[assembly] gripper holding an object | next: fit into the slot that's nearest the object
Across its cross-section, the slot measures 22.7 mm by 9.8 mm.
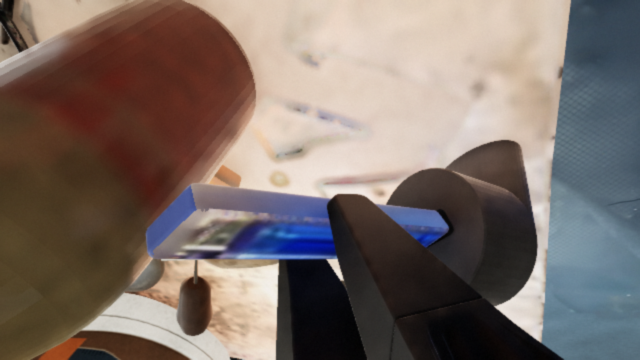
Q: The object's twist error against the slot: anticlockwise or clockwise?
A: The twist error is anticlockwise.
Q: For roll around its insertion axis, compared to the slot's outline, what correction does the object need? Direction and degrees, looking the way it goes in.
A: Clockwise 4°
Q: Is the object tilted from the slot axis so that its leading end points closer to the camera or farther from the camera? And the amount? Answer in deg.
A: Farther, 2°
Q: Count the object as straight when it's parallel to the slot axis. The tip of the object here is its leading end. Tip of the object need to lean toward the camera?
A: Yes
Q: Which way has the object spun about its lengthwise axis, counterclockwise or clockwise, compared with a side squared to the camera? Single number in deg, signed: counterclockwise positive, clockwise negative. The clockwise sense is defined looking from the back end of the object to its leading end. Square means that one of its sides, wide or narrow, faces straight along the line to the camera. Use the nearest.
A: 32
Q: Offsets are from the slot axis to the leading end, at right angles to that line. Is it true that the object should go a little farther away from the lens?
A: Yes
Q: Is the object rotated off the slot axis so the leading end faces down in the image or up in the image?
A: Up
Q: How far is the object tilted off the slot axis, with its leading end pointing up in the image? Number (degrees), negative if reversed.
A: 5
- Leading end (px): [423, 235]
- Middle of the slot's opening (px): [423, 233]
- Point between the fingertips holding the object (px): [319, 224]
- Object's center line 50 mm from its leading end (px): [291, 228]
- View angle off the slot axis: 42°
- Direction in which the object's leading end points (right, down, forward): [0.82, 0.12, 0.56]
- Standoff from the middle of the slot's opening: 2.1 mm
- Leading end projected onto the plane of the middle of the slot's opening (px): [428, 236]
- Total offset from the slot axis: 2.0 mm
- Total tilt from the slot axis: 5°
